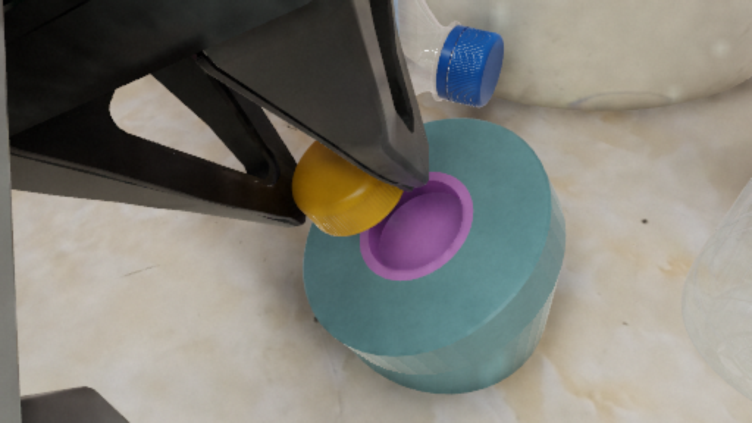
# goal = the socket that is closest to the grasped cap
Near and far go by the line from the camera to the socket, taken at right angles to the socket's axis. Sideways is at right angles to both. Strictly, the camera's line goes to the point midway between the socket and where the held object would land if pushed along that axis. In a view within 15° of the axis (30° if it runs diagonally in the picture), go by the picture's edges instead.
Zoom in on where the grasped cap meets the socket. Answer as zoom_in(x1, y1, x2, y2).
zoom_in(290, 40, 530, 280)
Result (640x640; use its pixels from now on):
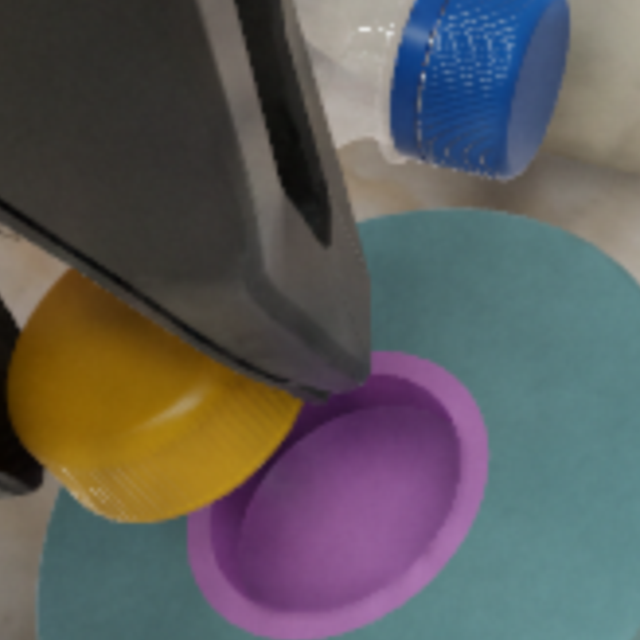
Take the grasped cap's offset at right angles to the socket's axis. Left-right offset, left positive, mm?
4.8 mm
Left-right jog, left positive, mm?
-4.8 mm
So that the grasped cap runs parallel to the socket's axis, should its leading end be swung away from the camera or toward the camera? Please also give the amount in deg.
0°
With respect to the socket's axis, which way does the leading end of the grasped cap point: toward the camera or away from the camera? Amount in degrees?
0°
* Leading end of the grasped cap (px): (183, 393)
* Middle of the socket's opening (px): (330, 488)
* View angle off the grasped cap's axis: 48°
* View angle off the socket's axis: 42°
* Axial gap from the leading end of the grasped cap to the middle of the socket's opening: 2.45 cm
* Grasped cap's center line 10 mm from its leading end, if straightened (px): (130, 335)
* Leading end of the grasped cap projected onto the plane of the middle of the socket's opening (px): (294, 514)
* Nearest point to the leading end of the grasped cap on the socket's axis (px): (223, 364)
